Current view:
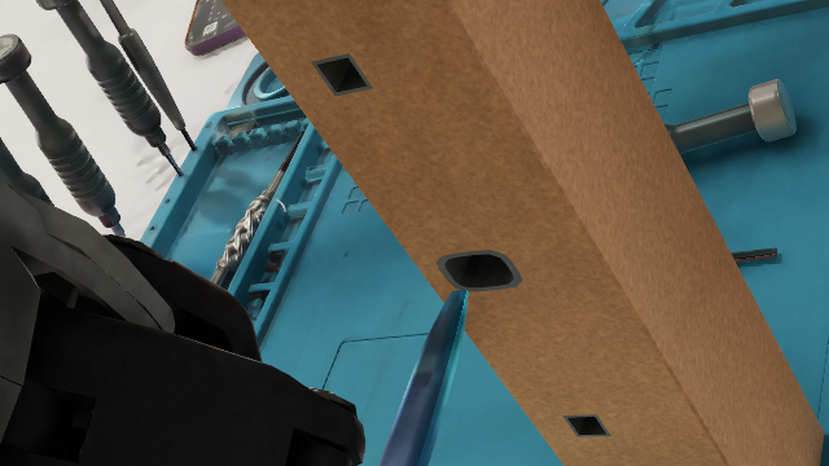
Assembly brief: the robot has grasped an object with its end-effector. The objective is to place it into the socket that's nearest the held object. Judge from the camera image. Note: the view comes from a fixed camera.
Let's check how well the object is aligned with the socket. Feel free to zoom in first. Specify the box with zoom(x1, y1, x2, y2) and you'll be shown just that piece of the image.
zoom(330, 156, 640, 466)
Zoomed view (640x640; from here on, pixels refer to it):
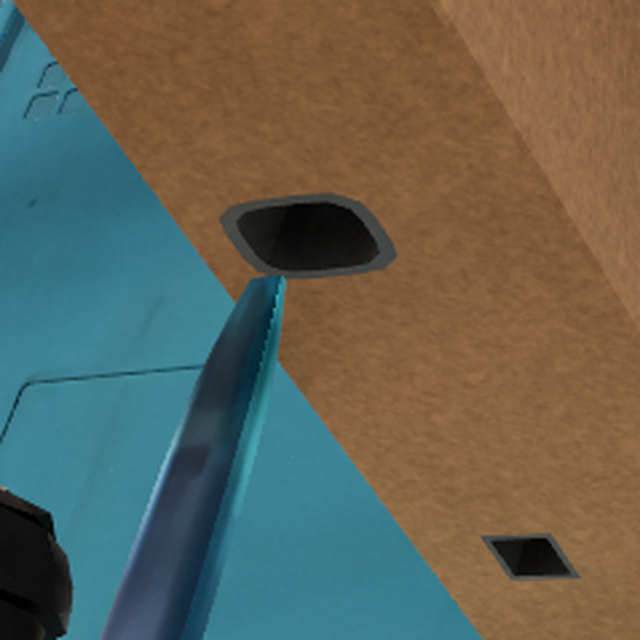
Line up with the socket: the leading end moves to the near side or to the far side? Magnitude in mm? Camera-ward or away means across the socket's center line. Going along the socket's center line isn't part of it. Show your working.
Leading end at (268, 280), socket at (307, 237)
Gap along the axis ≈ 7.3 mm
Pushed straight in, it lands at (290, 217)
Its miss has a component of 12.9 px to the near side
Scale that way ≈ 6.57 px/mm
Offset = 12.9 / 6.57 = 2.0 mm
Answer: Far side, 2.0 mm
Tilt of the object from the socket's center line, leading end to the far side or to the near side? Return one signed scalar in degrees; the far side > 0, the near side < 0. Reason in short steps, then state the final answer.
If it were straight, the object would be seen about 55° from end-on
It's seen about 56° from end-on
Its rear end leans 56 - 55 = 1° to the far side, so its leading end points to the near side
Answer: -1
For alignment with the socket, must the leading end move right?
Yes
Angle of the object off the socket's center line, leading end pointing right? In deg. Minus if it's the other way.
-1
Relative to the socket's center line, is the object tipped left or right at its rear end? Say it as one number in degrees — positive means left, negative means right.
-1
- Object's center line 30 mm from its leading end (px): (173, 571)
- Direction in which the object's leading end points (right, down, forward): [0.28, -0.76, 0.58]
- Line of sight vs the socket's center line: 54°
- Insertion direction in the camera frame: [0.29, -0.75, 0.60]
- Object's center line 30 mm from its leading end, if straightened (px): (166, 566)
